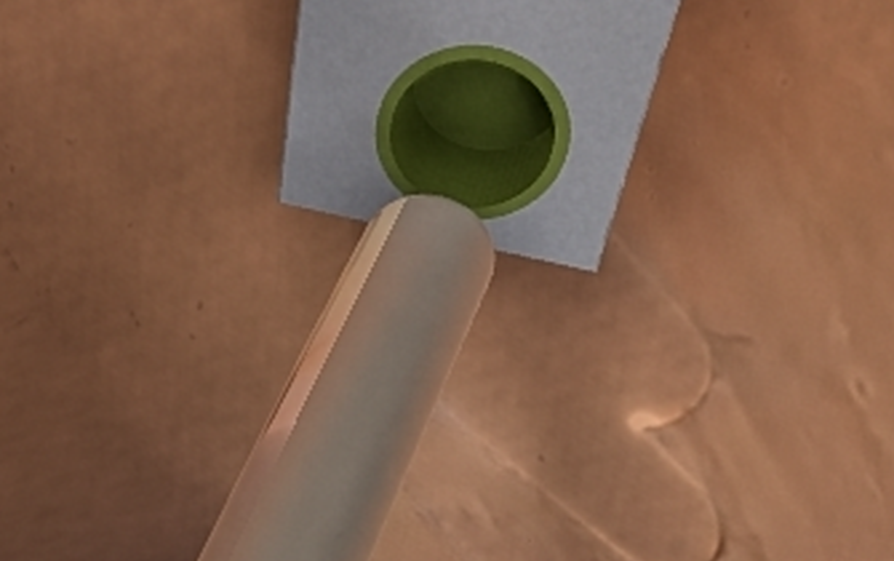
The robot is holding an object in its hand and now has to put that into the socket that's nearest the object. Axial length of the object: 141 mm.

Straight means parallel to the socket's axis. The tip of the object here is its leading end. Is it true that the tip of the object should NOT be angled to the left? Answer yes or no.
no

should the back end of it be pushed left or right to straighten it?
right

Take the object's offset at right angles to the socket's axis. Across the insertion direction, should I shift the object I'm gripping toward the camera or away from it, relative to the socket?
I should shift it toward the camera.

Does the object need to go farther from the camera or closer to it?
Closer to the camera, by 1.7 mm.

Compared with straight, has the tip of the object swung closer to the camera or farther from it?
closer

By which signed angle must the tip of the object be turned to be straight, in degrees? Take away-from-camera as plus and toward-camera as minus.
+5°
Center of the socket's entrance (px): (470,136)
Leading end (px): (432,243)
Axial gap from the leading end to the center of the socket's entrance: 23.4 mm
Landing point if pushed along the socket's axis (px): (466,146)
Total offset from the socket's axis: 1.8 mm
